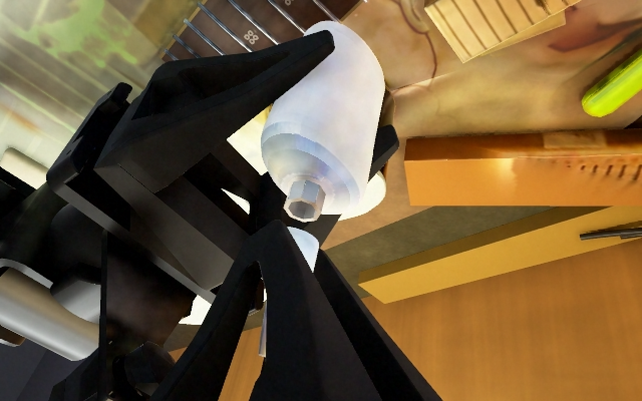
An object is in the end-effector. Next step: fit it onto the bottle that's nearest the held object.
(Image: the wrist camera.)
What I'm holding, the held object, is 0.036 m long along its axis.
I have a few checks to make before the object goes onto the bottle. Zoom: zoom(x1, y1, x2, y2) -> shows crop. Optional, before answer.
zoom(230, 130, 460, 360)
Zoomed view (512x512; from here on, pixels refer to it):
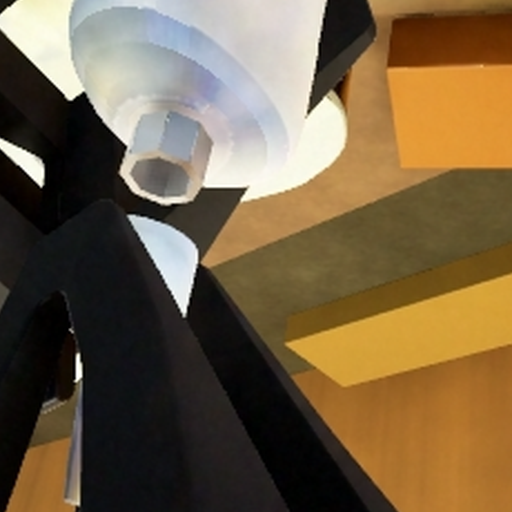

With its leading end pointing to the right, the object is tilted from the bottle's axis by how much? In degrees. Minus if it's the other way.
-2

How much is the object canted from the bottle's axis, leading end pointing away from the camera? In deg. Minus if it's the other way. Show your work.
Leading end at [140, 245]
30 mm back along its center line: [84, 458]
If it were straight, that would be at [80, 447]
The difference has a component of 10.9 px further from the camera
At about 3.18 px/mm, that's 10.9 / 3.18 = 3.4 mm
Its rear end leans asin(3.4 / 30) = 7° that way, so its leading end points nearer to the camera
So: -7

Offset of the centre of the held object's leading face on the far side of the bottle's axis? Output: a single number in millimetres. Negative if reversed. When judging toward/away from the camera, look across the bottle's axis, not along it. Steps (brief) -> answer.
Leading end at [140, 245], bottle at [160, 178]
Gap along the axis ≈ 11.6 mm
Pushed straight on, it lands at [159, 180]
Its miss has a component of 2.4 px further from the camera
Scale that way ≈ 4.15 px/mm
Offset = 2.4 / 4.15 = 0.6 mm
So: 0.6
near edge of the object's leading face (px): [148, 218]
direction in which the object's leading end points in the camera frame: [0.20, -0.82, 0.53]
